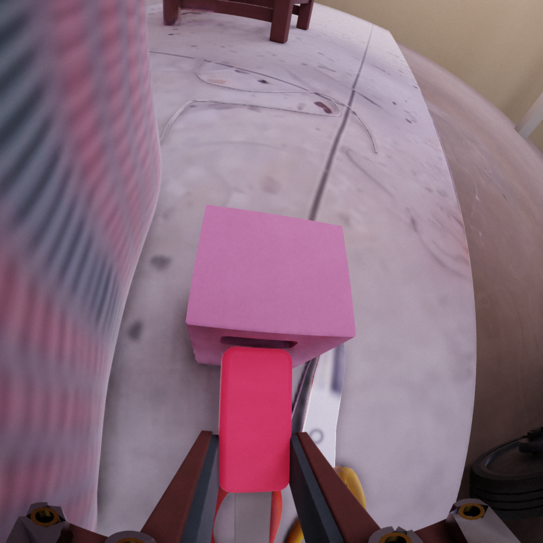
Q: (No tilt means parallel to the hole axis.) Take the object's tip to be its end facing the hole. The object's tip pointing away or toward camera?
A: toward
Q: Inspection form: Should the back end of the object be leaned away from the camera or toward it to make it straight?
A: The back end should be leaned 6° toward the camera.
